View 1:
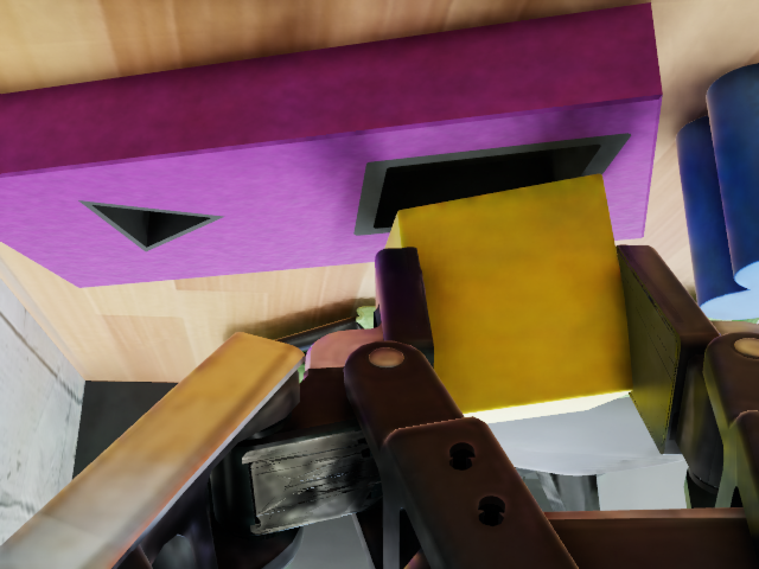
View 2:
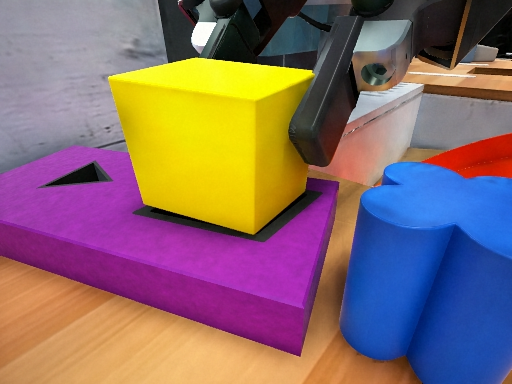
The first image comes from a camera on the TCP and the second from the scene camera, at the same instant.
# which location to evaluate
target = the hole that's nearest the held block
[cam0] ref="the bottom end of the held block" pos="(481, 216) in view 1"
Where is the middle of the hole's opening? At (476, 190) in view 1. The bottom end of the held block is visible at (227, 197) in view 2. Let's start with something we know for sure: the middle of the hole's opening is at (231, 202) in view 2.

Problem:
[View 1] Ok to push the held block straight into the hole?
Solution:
No. Tilt the held block's tail end 5.5 degrees left and 5.3 degrees closer to the camera, pivoting on its leading end. Move the held block 0.9 mm left and 3.6 mm closer to the camera. Then slide it straight in.

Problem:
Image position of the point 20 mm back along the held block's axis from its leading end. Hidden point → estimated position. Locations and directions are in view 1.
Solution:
(496, 311)

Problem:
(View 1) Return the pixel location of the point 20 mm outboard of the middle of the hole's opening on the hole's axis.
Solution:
(480, 283)

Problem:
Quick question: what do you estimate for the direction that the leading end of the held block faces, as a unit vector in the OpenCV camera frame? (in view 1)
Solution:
[-0.11, -0.96, 0.25]

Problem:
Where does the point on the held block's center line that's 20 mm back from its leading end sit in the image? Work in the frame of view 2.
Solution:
(224, 144)

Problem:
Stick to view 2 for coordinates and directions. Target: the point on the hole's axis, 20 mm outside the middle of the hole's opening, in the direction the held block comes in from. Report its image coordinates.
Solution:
(227, 149)

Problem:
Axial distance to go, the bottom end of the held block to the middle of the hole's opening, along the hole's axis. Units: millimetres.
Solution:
4.2 mm

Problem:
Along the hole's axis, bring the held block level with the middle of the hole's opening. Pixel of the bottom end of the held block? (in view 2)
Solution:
(228, 207)

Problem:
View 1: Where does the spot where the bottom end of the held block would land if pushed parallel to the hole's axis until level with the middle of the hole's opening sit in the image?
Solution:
(481, 197)

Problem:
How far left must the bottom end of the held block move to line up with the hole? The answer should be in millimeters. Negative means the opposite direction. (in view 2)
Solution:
-1.3

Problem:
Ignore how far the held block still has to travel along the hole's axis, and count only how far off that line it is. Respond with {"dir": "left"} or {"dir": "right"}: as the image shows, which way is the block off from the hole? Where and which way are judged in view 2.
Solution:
{"dir": "left"}
